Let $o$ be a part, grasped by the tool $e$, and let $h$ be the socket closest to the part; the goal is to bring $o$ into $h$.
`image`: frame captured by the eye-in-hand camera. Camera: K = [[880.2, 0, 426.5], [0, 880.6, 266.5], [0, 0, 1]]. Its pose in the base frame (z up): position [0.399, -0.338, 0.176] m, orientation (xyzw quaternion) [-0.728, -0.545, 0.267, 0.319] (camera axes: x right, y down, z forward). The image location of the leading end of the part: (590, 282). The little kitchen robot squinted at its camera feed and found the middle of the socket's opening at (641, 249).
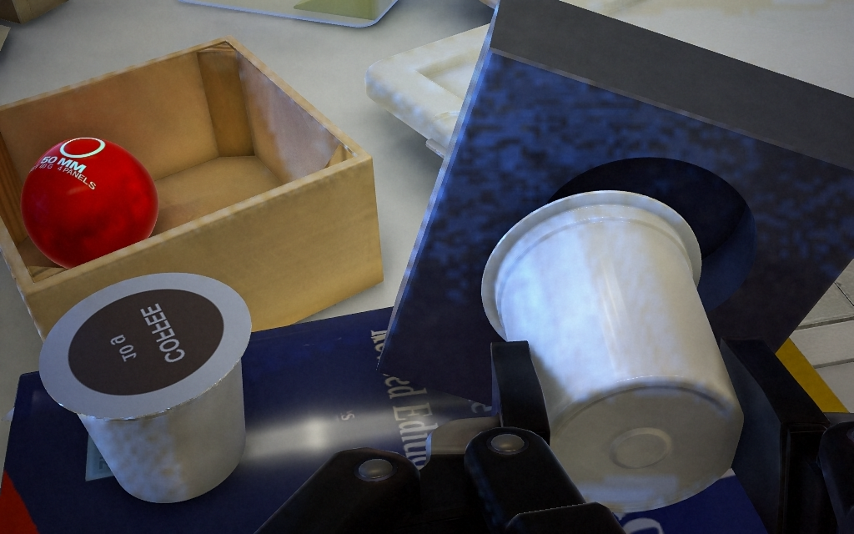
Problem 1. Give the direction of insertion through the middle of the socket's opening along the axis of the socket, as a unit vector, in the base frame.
[-0.91, 0.42, 0.00]

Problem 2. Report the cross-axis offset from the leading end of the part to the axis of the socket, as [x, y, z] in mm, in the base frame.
[4.6, 10.1, 0.5]

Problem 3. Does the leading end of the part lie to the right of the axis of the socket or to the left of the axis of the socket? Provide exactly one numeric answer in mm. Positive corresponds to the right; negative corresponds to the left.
-11.1

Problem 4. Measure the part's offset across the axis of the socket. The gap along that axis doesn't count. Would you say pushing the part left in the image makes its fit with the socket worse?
Yes

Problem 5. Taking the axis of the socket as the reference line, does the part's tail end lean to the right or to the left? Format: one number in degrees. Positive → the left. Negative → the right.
-12

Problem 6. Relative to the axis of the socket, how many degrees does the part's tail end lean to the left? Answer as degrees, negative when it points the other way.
-12

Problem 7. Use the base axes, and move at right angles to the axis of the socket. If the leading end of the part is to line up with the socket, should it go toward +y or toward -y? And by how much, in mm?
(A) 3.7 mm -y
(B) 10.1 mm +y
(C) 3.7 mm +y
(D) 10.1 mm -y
B

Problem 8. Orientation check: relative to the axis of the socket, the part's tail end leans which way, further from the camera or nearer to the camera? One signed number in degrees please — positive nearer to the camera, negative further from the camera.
0
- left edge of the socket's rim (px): (530, 250)
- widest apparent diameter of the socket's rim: 225 px
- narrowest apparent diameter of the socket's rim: 171 px
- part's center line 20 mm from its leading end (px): (609, 346)
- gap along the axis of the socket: 11.6 mm
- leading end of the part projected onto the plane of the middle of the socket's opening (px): (591, 248)
